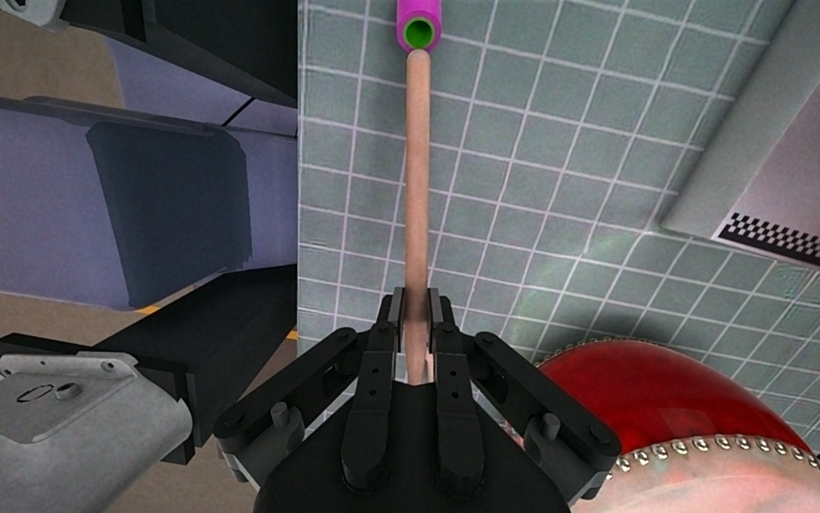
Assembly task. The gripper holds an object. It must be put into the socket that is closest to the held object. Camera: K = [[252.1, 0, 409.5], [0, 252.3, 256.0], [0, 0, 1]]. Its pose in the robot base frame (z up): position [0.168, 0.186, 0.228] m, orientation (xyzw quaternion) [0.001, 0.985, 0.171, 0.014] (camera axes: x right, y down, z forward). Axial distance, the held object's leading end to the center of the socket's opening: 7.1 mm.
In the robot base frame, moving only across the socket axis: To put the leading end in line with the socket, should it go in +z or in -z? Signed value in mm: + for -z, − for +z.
-6.6
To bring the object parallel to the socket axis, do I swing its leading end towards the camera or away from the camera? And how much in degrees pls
away, 10°
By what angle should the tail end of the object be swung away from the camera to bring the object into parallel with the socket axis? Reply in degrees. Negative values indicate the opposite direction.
-10
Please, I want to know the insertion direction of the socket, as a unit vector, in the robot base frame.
[0.00, -0.88, -0.47]
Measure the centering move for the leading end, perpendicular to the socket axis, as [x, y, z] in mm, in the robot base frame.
[-0.1, -3.5, 6.6]
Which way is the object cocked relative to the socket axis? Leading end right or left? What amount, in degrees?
0°
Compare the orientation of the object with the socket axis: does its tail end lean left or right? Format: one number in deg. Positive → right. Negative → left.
0
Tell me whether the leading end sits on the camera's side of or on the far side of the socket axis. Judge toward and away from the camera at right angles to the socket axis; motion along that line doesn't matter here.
far side
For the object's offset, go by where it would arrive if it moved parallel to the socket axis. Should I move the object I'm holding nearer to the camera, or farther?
I should move it nearer.
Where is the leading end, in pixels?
(418, 55)
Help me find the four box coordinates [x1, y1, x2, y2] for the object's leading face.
[408, 47, 429, 62]
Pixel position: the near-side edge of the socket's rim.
(419, 20)
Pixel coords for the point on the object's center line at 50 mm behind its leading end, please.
(418, 133)
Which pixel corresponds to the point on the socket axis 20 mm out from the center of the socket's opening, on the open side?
(418, 62)
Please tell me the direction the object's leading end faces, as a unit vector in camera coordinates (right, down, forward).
[0.01, -1.00, -0.03]
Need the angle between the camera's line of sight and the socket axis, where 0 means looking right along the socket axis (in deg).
40°
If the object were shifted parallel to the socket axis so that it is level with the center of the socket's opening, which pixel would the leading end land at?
(418, 45)
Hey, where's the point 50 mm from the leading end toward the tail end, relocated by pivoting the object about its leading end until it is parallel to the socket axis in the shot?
(418, 125)
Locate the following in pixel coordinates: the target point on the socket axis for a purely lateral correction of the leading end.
(418, 44)
